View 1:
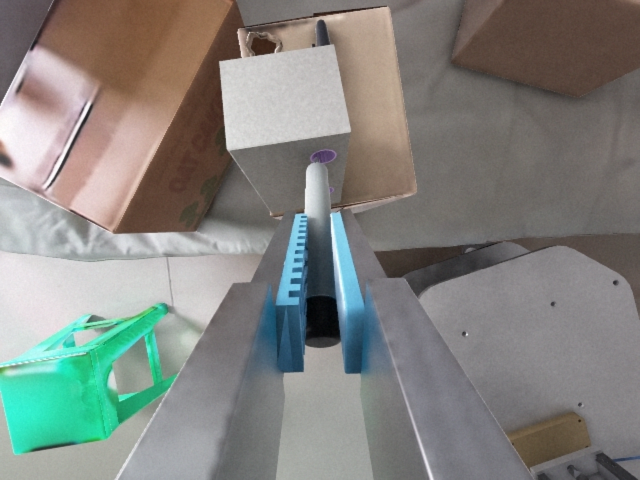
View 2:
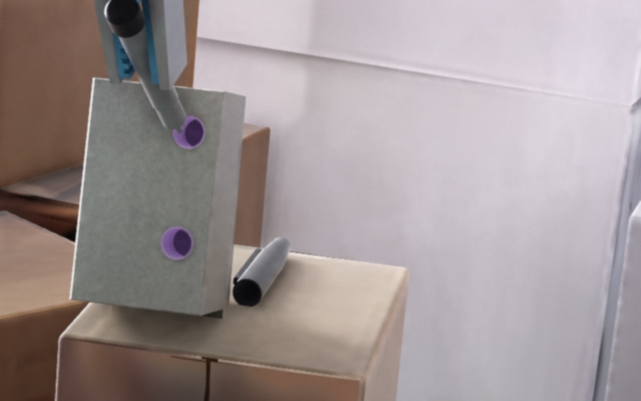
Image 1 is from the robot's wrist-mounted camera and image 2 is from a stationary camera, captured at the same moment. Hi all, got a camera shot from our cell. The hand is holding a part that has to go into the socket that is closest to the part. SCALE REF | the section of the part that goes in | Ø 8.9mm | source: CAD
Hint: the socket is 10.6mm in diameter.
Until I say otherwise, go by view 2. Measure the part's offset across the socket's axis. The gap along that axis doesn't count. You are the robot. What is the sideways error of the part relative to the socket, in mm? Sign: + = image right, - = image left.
-3.0 mm
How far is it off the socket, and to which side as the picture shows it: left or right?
3.0 mm to the left
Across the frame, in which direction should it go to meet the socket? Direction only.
right
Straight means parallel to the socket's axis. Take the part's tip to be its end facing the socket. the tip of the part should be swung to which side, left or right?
left
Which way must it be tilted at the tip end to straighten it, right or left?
left
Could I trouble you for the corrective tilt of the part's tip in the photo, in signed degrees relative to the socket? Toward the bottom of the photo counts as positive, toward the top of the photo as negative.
-29°
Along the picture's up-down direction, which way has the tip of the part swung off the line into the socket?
Downward
